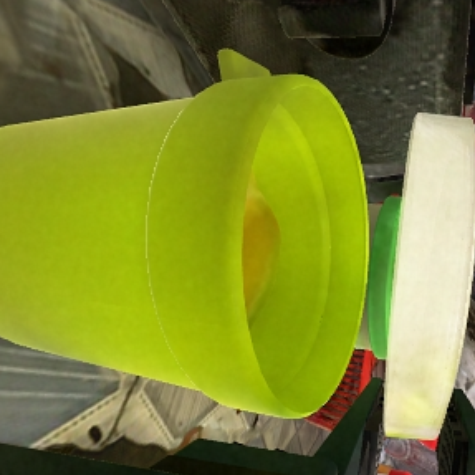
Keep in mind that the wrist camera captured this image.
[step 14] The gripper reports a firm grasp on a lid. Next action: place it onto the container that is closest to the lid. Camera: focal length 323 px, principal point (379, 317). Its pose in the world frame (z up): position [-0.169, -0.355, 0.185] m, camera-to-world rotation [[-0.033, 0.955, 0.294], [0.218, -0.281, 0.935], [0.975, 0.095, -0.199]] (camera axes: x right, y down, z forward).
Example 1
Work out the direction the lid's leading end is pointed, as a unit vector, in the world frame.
[-0.04, -0.10, -0.99]

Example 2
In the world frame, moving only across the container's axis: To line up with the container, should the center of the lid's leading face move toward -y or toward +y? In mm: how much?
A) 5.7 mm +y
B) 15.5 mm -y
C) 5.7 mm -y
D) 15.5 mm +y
B

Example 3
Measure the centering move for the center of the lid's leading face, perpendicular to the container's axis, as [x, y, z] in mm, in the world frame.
[-9.3, -15.5, 0.0]

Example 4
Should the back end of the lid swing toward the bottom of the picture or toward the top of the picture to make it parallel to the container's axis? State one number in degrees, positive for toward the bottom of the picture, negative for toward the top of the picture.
-1

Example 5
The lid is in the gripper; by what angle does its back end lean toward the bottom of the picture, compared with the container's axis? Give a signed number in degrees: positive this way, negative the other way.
1

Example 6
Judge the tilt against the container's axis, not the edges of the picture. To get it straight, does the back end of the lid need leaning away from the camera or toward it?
Toward the camera

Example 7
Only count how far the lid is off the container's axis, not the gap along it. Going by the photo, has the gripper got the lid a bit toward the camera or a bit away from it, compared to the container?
A bit away from the camera, 16.9 mm.

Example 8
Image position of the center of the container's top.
(332, 263)

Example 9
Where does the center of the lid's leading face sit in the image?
(401, 283)

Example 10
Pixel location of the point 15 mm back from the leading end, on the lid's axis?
(435, 286)

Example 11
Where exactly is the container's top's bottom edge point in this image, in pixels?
(325, 406)

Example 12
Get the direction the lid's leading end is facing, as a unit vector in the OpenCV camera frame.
[-0.99, -0.10, 0.09]

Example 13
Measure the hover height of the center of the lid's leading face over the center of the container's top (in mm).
26.5

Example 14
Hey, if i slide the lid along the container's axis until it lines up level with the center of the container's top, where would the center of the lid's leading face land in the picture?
(344, 279)

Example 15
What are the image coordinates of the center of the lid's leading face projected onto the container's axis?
(396, 267)
